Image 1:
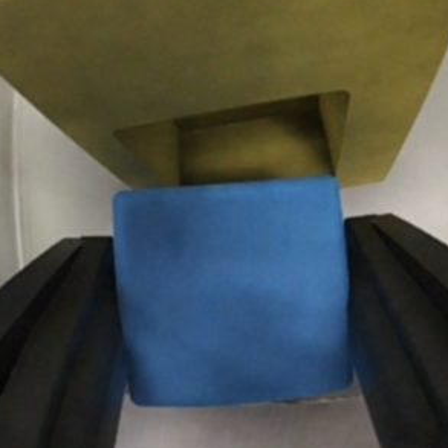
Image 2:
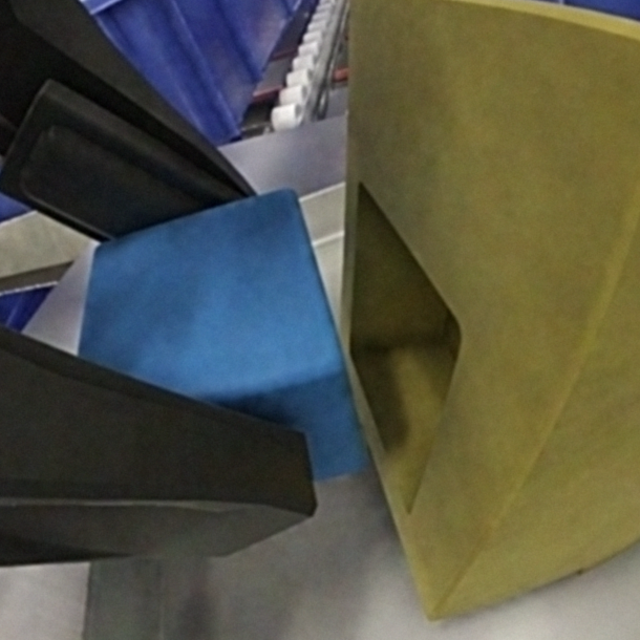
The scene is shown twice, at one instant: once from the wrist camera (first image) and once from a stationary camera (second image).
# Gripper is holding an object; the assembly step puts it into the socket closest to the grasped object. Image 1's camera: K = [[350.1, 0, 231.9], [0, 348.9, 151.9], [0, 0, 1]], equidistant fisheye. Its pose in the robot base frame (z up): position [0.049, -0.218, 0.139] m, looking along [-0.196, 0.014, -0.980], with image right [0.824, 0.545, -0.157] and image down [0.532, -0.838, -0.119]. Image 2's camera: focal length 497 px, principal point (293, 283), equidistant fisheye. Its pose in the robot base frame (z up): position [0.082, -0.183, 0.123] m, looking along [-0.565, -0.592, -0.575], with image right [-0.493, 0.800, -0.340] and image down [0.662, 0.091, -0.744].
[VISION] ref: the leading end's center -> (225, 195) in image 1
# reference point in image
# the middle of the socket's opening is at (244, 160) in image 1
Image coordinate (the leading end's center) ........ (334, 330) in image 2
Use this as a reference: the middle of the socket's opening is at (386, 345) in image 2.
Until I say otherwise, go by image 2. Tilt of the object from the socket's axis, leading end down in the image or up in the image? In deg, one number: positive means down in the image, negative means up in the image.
-8
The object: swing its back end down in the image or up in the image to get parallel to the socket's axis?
Up
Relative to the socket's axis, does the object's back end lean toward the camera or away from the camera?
Away
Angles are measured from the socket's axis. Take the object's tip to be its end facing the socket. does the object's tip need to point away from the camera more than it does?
yes
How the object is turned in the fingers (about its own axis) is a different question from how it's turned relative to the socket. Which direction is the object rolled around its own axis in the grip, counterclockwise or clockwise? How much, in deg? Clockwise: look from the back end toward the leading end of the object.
1° clockwise
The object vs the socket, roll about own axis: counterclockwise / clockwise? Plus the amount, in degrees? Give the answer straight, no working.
11° clockwise
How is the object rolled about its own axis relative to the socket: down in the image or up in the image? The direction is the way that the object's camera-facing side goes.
Down
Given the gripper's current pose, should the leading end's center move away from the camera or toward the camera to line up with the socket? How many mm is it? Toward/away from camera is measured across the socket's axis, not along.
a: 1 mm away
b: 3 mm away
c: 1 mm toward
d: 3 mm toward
d
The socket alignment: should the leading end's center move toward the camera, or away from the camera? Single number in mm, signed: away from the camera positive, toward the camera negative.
-3
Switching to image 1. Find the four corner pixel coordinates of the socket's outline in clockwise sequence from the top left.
(109, 131), (351, 88), (335, 179), (181, 202)
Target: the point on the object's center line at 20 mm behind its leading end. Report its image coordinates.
(233, 292)
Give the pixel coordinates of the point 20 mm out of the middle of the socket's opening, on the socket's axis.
(253, 252)
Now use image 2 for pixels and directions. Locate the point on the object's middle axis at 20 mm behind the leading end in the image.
(219, 360)
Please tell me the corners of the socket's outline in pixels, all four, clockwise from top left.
(358, 177), (464, 331), (409, 518), (348, 351)
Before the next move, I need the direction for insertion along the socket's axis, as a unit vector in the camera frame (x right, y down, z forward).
[0.99, -0.11, 0.12]
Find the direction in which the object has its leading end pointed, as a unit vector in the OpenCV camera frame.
[0.96, -0.26, -0.04]
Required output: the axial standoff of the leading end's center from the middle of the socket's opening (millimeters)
8
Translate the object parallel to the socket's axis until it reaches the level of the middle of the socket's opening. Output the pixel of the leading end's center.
(378, 324)
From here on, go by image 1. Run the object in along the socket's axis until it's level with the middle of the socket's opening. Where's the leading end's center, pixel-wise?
(222, 162)
